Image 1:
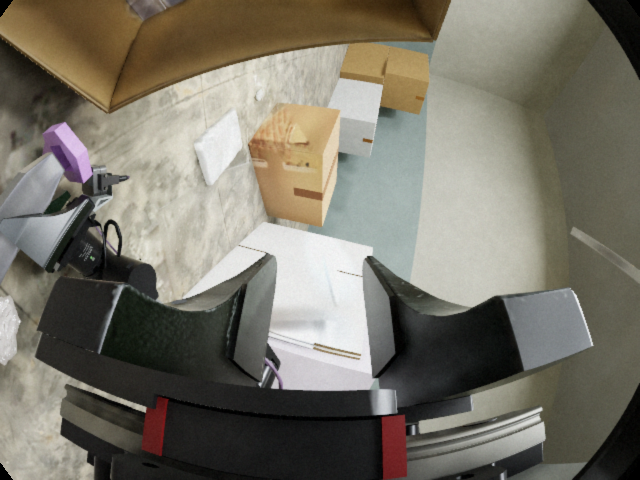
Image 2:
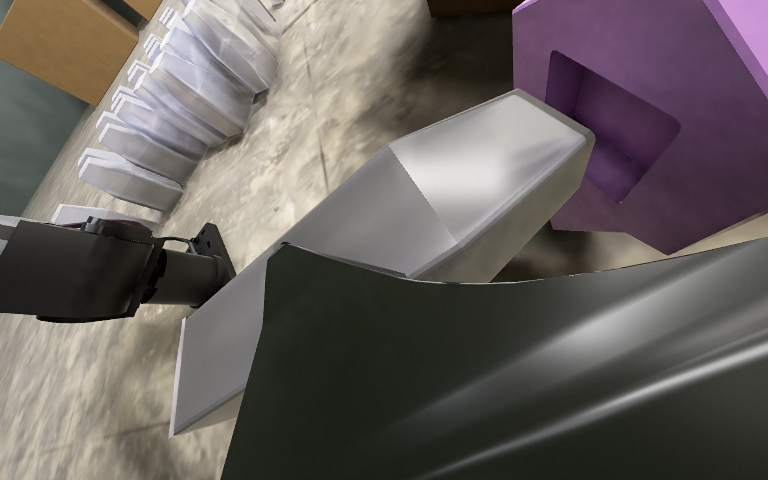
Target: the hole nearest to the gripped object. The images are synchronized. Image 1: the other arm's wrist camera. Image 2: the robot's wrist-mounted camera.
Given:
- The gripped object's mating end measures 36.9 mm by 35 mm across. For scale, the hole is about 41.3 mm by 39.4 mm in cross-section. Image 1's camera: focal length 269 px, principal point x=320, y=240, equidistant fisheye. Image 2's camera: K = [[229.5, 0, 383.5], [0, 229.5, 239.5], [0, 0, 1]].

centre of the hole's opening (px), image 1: x=61, y=158
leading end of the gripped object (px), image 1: x=55, y=161
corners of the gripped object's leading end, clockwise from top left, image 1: x=46, y=152, x=52, y=151, x=65, y=170, x=58, y=170
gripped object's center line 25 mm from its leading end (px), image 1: x=42, y=176
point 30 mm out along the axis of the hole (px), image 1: x=45, y=174
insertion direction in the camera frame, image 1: [0.25, -0.76, 0.60]
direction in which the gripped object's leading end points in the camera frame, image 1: [0.28, -0.79, 0.54]
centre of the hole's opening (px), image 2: x=587, y=132
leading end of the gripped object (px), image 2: x=548, y=140
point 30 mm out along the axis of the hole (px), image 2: x=498, y=185
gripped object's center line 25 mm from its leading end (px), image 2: x=482, y=187
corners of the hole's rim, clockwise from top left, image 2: x=551, y=47, x=686, y=124, x=618, y=205, x=540, y=137
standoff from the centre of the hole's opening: 10 mm
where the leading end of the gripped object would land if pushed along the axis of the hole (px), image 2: x=579, y=121
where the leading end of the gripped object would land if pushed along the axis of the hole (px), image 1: x=60, y=156

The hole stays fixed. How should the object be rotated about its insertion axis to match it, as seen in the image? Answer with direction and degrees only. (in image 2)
clockwise 2 degrees

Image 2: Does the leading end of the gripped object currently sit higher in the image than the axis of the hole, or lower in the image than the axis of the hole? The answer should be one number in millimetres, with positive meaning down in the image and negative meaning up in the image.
-5

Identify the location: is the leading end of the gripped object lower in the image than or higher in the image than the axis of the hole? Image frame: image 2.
higher

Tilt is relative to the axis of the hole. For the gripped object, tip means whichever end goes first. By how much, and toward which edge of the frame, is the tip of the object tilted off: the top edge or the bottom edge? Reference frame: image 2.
4° toward the top edge

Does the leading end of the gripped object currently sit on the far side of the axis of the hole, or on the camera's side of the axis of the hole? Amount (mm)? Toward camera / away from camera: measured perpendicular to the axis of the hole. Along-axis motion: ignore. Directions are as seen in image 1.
camera's side, 3 mm

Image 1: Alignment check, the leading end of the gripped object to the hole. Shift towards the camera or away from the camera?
away

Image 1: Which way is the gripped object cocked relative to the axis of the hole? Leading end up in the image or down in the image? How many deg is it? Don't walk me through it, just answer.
up, 4°
